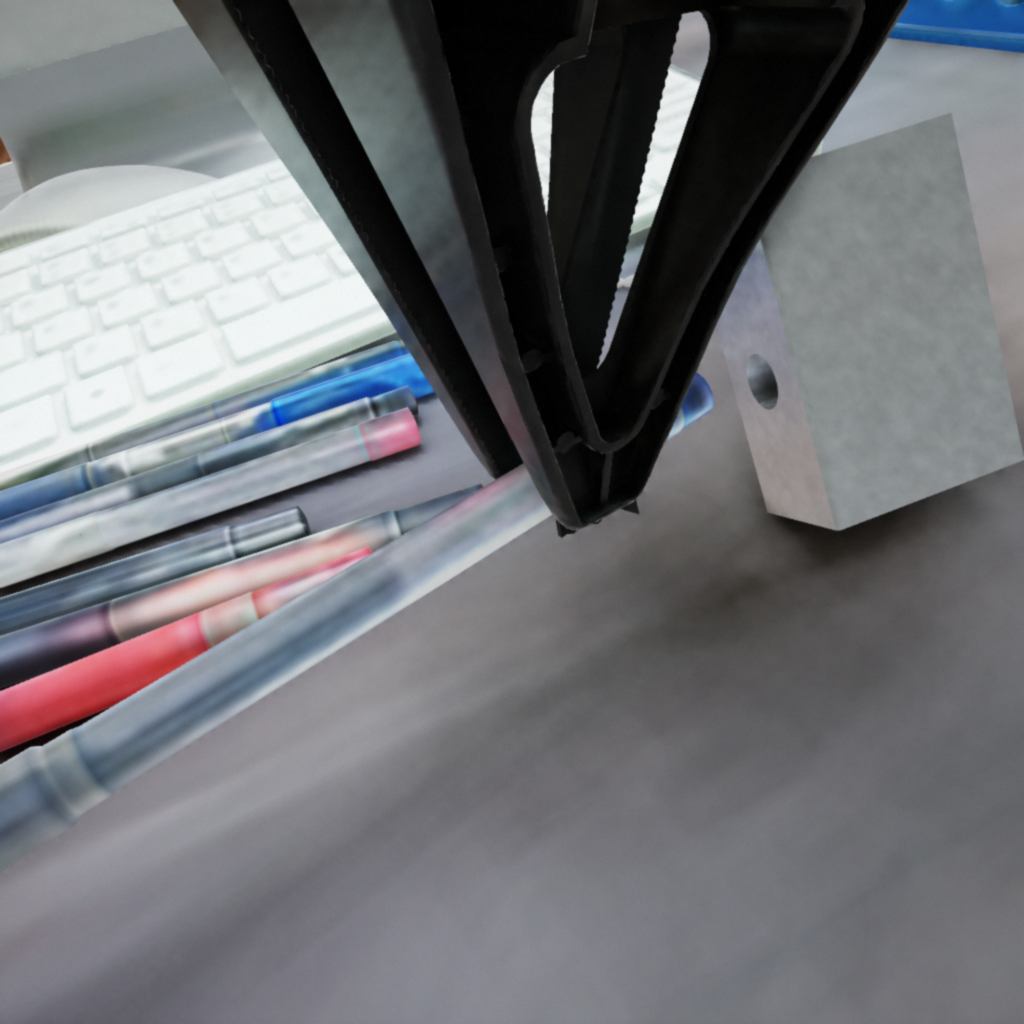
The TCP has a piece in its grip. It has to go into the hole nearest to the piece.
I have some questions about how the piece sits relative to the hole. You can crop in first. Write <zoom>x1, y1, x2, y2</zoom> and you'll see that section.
<zoom>640, 300, 790, 450</zoom>
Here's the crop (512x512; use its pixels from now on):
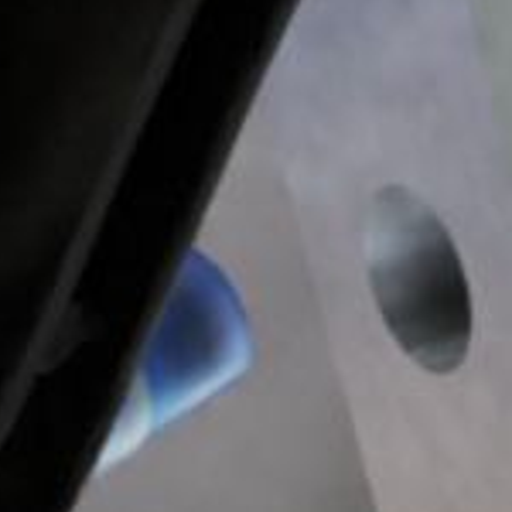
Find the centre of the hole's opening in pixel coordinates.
(415, 279)
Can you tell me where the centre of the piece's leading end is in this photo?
(196, 310)
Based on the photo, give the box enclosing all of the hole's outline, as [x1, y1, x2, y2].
[363, 183, 471, 374]
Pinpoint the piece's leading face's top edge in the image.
(159, 236)
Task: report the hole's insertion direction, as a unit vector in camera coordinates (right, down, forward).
[0.93, -0.34, 0.12]
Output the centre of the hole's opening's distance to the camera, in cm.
13.4 cm
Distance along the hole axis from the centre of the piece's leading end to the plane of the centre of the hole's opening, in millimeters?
11 mm
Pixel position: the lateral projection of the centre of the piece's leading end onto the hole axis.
(196, 357)
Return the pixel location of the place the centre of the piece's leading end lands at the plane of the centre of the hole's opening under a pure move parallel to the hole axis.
(419, 232)
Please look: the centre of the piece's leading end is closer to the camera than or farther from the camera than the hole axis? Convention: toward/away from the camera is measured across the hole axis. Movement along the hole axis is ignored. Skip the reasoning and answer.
closer
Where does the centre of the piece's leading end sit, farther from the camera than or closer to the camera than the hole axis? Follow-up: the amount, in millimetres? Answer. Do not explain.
2 mm closer
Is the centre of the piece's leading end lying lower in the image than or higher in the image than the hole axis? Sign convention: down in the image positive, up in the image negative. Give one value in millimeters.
-2
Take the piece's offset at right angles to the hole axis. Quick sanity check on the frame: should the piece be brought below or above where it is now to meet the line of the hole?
Below
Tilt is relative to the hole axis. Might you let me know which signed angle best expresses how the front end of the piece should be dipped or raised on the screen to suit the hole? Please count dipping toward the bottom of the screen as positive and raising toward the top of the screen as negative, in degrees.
+10°
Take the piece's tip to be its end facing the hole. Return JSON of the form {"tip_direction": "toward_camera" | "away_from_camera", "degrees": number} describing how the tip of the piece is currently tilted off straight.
{"tip_direction": "away_from_camera", "degrees": 15}
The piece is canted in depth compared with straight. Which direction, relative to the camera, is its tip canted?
Away from the camera
